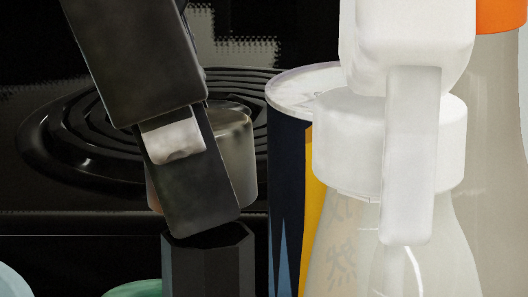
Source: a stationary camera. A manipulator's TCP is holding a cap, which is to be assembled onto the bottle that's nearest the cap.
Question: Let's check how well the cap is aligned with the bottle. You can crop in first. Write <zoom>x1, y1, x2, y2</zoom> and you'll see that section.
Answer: <zoom>110, 127, 280, 297</zoom>
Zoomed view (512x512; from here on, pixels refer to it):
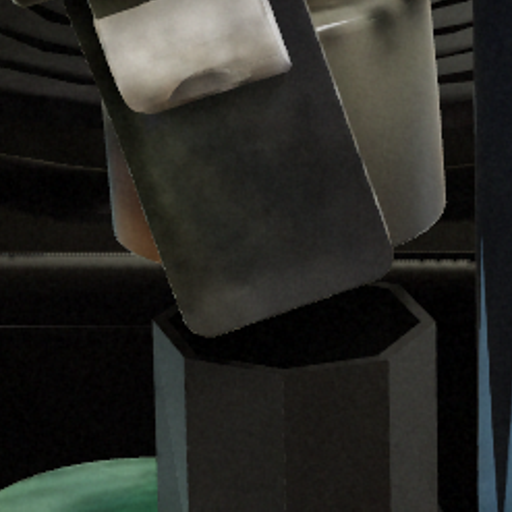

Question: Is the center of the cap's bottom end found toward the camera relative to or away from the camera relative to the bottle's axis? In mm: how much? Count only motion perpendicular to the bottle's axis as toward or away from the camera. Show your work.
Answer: Lower end at (280, 219), bottle at (292, 320)
Gap along the axis ≈ 7.9 mm
Pushed straight on, it lands at (281, 291)
Its miss has a component of 29.1 px away from the camera
Scale that way ≈ 3.65 px/mm
Offset = 29.1 / 3.65 = 8.0 mm
Answer: away, 8.0 mm

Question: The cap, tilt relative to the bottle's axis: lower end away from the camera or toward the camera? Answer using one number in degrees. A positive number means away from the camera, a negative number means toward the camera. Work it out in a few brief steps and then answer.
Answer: If it were straight, the cap would be seen about 69° from end-on
It's seen about 70° from end-on
Its tail end leans 70 - 69 = 1° away from the camera, so its lower end points toward the camera
Answer: -1

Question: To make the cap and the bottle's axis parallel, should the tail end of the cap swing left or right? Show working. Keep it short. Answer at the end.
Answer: Lower end at (280, 219)
10 mm back along its center line: (273, 125)
If it were straight, that would be at (278, 126)
The difference has a component of 4.6 px left
At about 9.94 px/mm, that's 4.6 / 9.94 = 0.5 mm
Its tail end leans asin(0.5 / 10) = 3° that way, so its lower end points right
Answer: right

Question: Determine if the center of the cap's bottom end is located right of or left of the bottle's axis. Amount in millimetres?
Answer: left, 1.0 mm

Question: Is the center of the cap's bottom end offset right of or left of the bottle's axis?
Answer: left
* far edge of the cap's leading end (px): (279, 164)
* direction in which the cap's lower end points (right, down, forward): [0.06, 0.95, 0.31]
